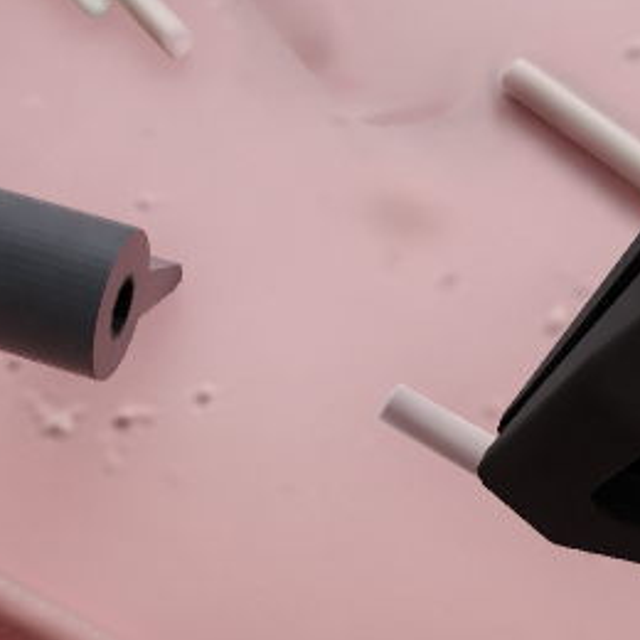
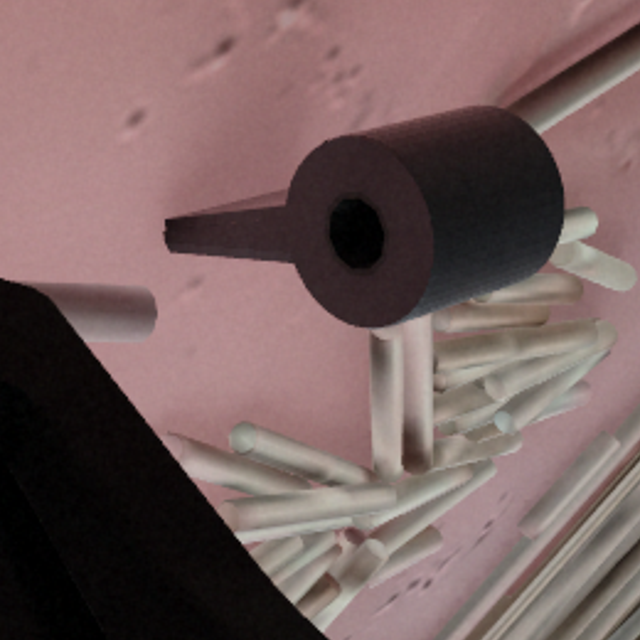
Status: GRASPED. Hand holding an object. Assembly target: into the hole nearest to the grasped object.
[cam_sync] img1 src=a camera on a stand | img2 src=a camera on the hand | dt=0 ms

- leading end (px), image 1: (386, 401)
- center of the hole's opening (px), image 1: (122, 306)
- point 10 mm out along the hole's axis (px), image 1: (195, 328)
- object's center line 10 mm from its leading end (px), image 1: (460, 442)
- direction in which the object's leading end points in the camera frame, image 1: [-0.87, -0.49, 0.00]
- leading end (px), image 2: (142, 313)
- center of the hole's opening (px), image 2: (356, 233)
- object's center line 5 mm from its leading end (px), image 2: (95, 312)
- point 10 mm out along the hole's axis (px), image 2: (288, 253)
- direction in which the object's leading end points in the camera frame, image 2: [0.81, 0.02, 0.58]
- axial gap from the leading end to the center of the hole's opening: 36.0 mm
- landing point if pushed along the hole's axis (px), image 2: (415, 233)
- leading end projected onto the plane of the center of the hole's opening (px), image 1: (103, 315)
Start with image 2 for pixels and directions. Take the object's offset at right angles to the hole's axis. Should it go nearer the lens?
No
